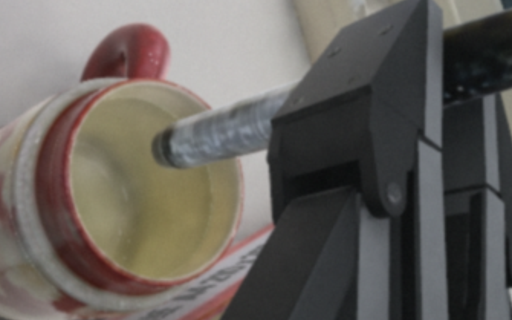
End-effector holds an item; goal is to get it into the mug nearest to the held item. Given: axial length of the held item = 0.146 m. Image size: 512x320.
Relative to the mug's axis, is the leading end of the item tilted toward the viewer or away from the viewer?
Away

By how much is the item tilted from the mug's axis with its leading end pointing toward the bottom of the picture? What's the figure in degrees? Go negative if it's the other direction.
-3.7

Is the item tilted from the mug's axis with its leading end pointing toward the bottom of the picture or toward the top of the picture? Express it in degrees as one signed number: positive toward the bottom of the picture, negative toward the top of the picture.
-3.7

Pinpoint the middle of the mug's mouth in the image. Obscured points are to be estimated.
(167, 176)

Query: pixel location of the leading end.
(168, 149)

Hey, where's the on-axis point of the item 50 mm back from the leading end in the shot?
(253, 124)

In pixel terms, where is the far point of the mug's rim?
(233, 148)

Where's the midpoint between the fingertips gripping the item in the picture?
(416, 51)

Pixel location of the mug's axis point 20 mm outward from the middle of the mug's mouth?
(201, 163)

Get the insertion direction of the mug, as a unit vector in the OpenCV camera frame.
[-0.78, 0.31, 0.55]

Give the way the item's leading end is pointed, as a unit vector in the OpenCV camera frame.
[-0.74, 0.23, 0.63]

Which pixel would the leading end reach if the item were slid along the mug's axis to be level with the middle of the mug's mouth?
(161, 152)
